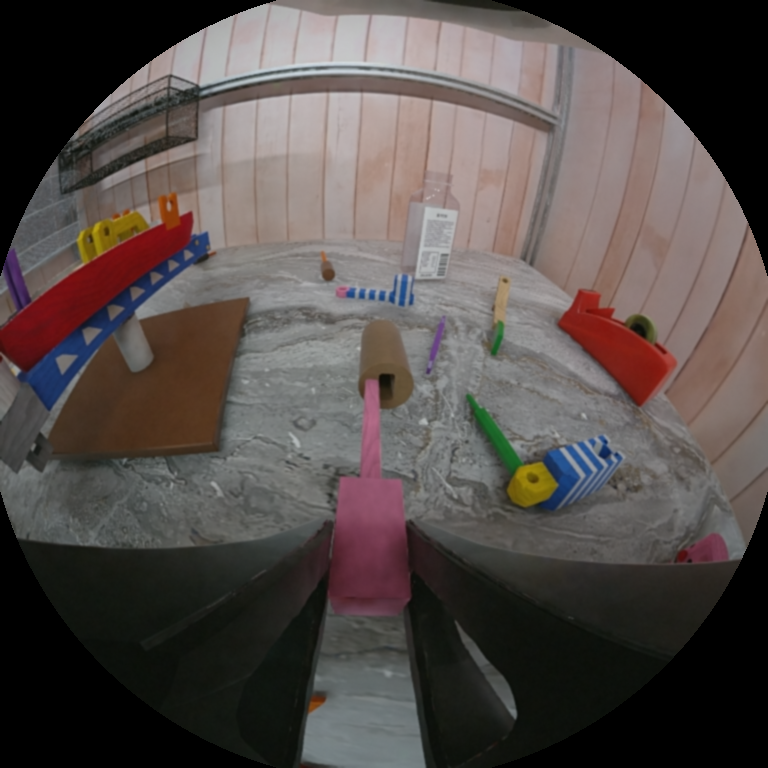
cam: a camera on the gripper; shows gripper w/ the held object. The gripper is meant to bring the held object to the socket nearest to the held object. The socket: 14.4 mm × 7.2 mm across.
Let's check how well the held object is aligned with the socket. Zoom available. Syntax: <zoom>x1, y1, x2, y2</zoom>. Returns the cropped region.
<zoom>330, 340, 450, 460</zoom>
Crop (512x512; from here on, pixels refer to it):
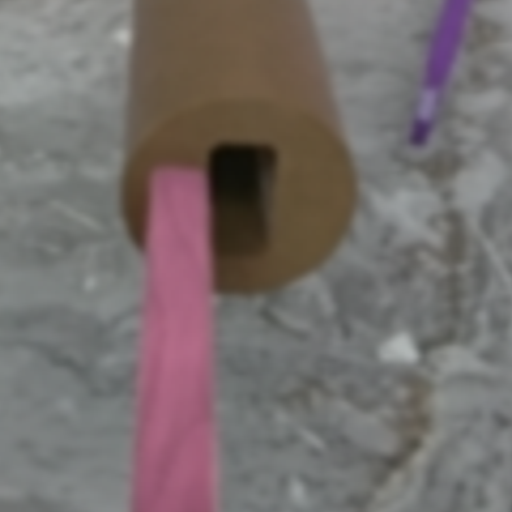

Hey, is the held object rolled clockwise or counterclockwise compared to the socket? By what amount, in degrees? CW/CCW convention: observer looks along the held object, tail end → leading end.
clockwise, 2.2°

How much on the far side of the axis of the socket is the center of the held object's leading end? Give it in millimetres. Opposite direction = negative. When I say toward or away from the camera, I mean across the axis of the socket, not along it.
-0.3

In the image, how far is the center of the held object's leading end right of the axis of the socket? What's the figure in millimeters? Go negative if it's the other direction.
-6.7

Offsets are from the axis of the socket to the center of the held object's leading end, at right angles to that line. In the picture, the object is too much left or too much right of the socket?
Too much left

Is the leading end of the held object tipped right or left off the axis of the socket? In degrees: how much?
right, 1.4°

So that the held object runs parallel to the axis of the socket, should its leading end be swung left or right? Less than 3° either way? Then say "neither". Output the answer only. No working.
neither

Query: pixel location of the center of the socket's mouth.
(240, 201)

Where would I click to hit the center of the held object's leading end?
(177, 204)

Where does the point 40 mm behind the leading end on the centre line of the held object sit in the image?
(170, 469)

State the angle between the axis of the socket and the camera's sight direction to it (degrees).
32.5°

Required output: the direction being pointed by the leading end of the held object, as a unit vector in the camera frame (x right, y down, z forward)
[-0.02, -0.51, 0.86]

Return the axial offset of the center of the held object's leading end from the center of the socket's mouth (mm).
0.3 mm

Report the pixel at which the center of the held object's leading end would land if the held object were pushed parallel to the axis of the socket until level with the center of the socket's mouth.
(177, 203)
